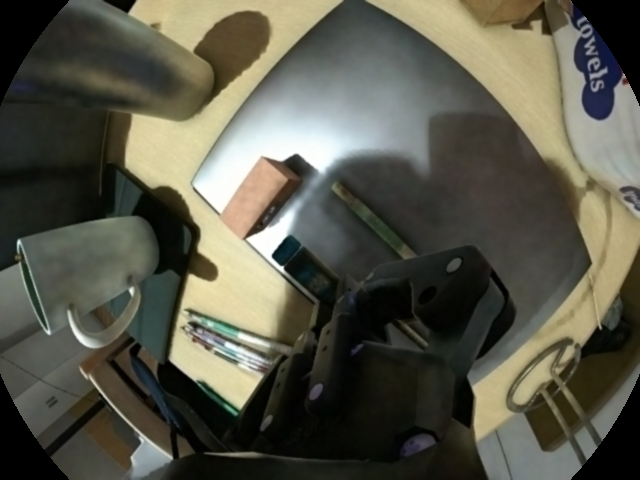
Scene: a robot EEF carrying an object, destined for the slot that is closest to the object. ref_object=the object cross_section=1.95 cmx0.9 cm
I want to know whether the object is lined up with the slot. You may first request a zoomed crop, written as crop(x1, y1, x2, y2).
crop(210, 180, 350, 320)
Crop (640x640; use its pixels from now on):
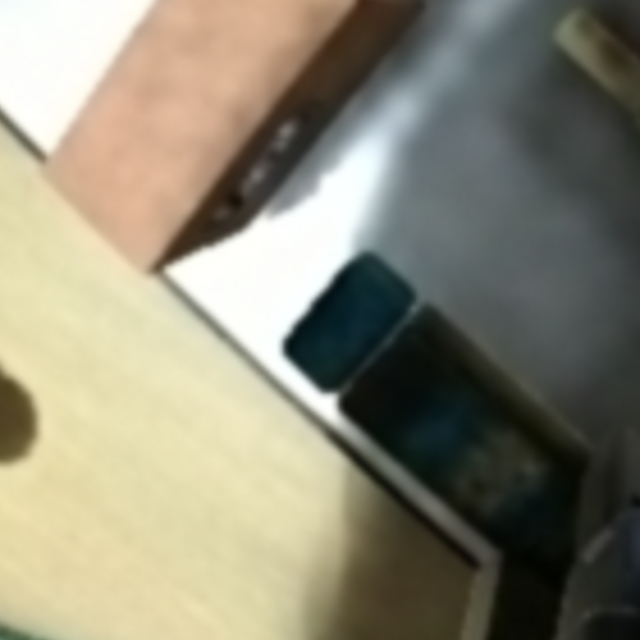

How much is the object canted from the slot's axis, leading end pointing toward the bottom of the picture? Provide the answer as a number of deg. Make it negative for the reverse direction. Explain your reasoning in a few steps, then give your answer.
Leading end at [318, 297]
30 mm back along its center line: [478, 441]
If it were straight, that would be at [478, 441]
The difference has a component of 0.2 px toward the bottom of the picture
At about 7.15 px/mm, that's 0.2 / 7.15 = 0.0 mm
Its back end leans asin(0.0 / 30) = 0° that way
=> 0

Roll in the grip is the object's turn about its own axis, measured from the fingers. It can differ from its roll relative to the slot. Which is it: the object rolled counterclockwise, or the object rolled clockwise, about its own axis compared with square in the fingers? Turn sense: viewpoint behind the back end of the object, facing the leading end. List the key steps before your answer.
Across its leading end, its midline runs from [281, 341] to [357, 249]
Square in the fingers, that would run from [277, 345] to [361, 247]
So it's rolled about 10° counterclockwise
=> Counterclockwise

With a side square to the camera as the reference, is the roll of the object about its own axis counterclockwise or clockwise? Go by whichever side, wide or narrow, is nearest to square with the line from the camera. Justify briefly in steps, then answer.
Across its leading end, its midline runs from [281, 341] to [357, 249]
Square to the camera, that would run from [272, 347] to [364, 246]
So it's rolled about 29° counterclockwise
=> Counterclockwise

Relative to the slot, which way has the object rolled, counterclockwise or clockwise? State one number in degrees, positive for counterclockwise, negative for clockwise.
6

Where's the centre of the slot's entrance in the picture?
[261, 166]

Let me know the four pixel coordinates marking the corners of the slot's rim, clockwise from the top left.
[290, 116], [314, 111], [236, 212], [208, 223]

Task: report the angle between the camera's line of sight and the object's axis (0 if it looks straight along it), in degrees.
85

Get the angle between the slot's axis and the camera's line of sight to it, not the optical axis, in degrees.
78

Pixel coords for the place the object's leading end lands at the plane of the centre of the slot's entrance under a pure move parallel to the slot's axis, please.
[213, 200]

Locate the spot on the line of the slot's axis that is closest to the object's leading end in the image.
[361, 258]
